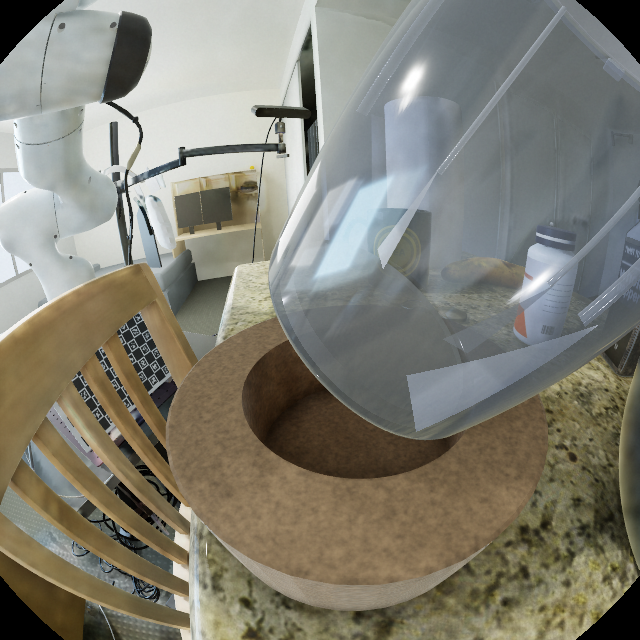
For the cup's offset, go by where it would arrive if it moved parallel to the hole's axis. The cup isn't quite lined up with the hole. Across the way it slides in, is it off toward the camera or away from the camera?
toward
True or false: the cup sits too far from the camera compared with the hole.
False
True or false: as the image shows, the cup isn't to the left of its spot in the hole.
True
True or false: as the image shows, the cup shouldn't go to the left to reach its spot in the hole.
False
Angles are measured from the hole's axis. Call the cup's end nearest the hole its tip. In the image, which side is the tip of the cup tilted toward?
Left
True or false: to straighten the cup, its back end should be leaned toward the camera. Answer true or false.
false
